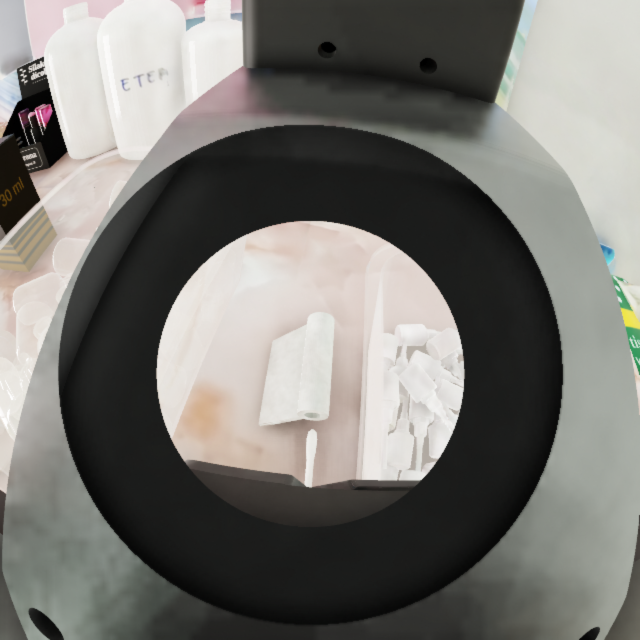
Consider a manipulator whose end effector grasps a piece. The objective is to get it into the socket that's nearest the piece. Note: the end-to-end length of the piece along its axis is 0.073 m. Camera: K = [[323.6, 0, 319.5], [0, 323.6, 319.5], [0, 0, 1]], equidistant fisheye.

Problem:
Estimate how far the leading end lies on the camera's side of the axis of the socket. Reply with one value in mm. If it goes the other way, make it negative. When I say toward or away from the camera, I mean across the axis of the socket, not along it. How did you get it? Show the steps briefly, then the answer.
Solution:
Leading end at (312, 429), socket at (312, 415)
Gap along the axis ≈ 4.6 mm
Pushed straight in, it lands at (313, 419)
Its miss has a component of 3.8 px further from the camera
Scale that way ≈ 0.79 px/mm
Offset = 3.8 / 0.79 = 4.8 mm
So: -4.8
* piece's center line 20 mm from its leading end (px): (308, 477)
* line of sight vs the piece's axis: 73°
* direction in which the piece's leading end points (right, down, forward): [0.07, -0.80, 0.59]
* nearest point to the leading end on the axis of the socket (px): (311, 426)
